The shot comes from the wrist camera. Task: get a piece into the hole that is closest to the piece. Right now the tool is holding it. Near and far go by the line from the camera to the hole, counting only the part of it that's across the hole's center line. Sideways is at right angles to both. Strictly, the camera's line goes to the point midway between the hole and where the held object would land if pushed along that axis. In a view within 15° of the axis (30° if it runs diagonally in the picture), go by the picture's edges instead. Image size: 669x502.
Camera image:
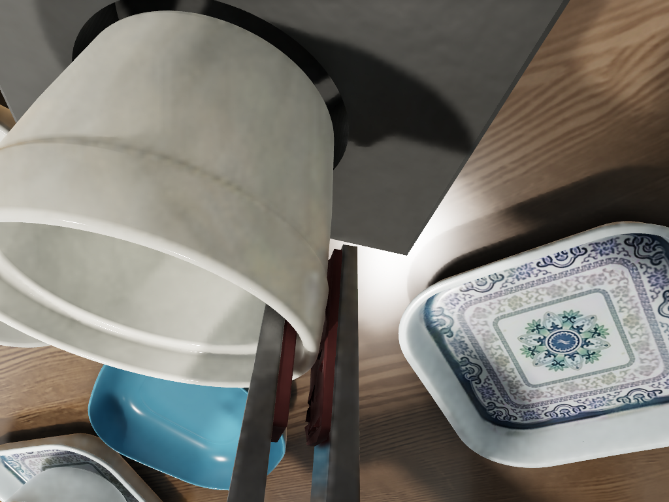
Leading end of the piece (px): (213, 115)
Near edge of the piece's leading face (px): (245, 24)
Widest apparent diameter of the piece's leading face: 256 px
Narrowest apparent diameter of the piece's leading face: 163 px
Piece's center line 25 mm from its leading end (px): (187, 183)
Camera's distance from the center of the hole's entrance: 17.3 cm
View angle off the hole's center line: 51 deg
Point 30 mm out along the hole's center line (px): (185, 199)
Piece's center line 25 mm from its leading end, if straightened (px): (190, 185)
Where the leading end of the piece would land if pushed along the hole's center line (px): (216, 108)
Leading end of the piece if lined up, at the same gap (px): (211, 124)
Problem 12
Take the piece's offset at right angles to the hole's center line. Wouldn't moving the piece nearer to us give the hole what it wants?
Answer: No
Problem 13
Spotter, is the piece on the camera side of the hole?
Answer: Yes
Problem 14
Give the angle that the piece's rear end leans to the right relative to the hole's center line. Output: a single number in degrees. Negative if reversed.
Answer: -2
